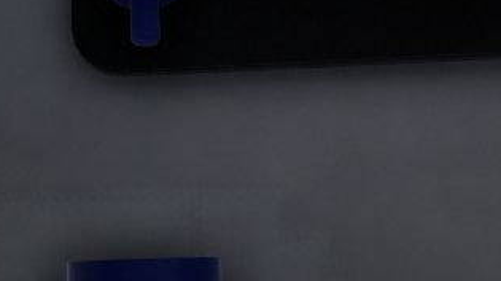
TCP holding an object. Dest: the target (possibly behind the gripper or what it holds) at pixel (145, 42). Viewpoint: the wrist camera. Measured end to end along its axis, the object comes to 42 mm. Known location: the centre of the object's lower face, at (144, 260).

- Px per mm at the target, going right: 6.7
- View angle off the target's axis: 66°
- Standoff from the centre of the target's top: 30.7 mm
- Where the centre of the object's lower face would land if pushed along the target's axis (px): (135, 36)
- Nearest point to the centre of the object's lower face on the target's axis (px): (156, 262)
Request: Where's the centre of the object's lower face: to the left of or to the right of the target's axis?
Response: Left
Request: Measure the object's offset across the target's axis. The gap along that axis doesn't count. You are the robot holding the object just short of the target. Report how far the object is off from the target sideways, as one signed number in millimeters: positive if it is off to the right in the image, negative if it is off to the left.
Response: -1.5 mm
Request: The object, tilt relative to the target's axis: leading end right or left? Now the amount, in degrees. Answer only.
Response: 1° right
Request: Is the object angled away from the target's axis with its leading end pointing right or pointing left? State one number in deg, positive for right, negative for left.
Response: 1
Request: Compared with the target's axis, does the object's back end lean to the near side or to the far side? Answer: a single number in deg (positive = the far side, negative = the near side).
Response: 6
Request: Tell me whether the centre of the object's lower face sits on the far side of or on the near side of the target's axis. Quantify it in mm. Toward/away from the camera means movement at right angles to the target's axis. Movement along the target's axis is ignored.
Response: 2.4 mm to the near side
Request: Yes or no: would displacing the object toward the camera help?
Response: No
